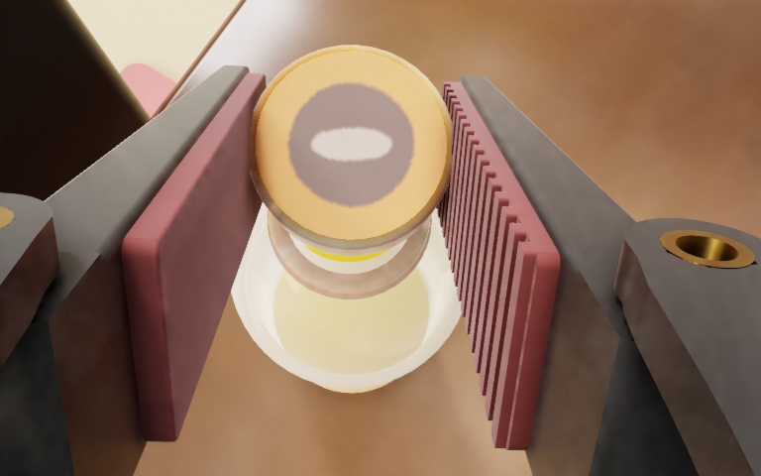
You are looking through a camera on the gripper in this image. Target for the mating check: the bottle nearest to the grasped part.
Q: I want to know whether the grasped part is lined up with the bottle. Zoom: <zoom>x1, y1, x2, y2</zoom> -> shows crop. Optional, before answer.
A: <zoom>180, 110, 500, 430</zoom>
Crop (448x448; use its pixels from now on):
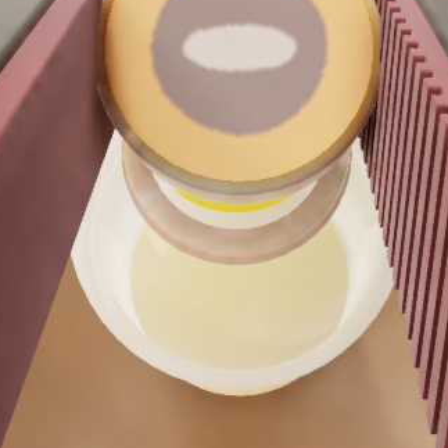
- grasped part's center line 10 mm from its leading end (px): x=239, y=54
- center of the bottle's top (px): x=237, y=141
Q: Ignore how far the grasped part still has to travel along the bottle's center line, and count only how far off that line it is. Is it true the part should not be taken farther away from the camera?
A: Yes
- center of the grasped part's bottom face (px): x=240, y=72
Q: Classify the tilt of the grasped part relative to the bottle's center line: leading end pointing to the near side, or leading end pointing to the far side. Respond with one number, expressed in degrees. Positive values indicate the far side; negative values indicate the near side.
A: 9
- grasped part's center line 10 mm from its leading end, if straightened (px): x=239, y=42
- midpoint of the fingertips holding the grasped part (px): x=241, y=40
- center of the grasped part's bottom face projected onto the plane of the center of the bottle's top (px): x=240, y=128
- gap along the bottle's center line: 24.4 mm
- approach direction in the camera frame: [-0.04, 0.23, 0.97]
